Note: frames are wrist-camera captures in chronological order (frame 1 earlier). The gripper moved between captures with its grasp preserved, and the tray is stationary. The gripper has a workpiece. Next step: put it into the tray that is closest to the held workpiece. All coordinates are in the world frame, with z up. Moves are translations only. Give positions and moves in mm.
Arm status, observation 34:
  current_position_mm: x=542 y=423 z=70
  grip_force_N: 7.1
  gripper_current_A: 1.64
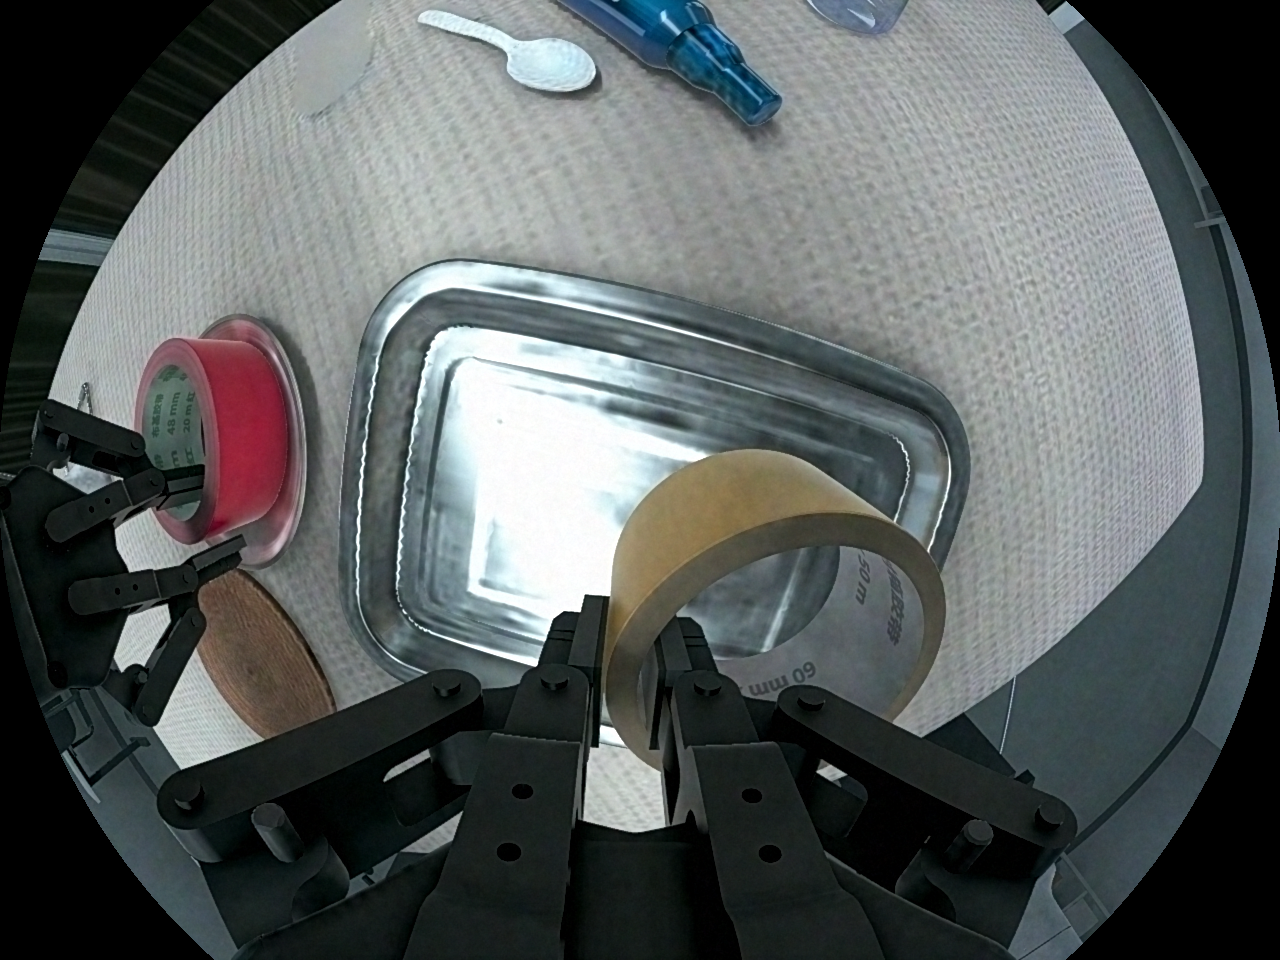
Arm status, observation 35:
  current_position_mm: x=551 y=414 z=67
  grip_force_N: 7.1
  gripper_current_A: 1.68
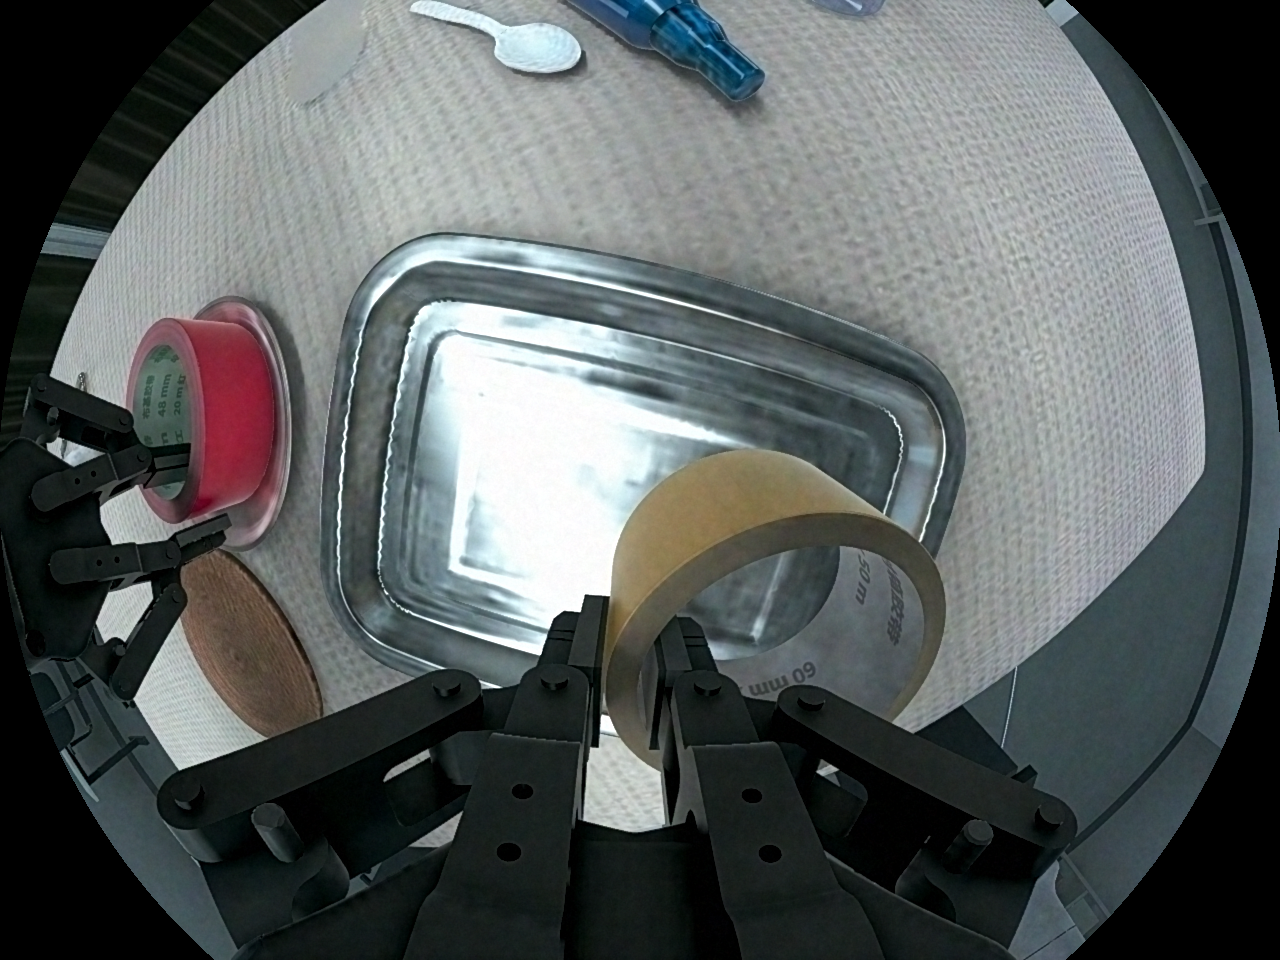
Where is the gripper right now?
x=551 y=414 z=67
